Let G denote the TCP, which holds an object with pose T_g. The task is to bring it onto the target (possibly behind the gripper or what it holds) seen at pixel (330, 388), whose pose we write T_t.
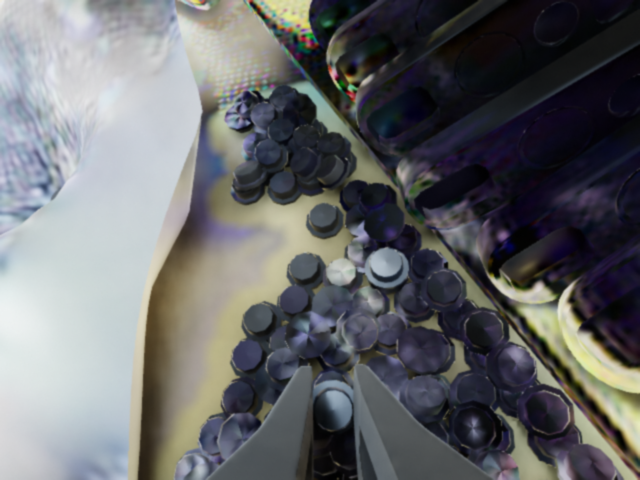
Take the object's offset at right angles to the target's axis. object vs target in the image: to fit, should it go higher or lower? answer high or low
high

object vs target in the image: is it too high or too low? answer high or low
low

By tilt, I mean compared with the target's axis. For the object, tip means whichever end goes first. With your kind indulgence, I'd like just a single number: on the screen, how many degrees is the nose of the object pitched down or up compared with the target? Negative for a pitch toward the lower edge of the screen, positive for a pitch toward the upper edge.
+17°

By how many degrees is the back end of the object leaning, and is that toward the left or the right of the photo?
11°, toward the right.

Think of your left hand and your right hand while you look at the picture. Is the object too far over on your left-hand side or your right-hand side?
It's too far over on the right-hand side.

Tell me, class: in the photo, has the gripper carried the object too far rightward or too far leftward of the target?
It has carried it too far rightward.
